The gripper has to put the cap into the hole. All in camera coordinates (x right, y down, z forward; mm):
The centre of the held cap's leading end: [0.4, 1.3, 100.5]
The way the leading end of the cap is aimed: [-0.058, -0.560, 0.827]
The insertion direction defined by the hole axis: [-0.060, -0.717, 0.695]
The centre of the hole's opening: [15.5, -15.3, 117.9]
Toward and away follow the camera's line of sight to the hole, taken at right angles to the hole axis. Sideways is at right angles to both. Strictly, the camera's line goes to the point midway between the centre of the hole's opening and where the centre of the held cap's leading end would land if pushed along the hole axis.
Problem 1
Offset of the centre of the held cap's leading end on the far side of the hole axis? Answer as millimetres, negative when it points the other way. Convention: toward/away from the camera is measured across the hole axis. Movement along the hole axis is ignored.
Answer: -3.7
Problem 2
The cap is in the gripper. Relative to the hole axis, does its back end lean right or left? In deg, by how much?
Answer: 2.0° right
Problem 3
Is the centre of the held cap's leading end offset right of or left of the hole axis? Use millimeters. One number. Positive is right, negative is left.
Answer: -16.1
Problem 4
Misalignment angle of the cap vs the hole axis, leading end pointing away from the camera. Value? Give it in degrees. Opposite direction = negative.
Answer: 11.6
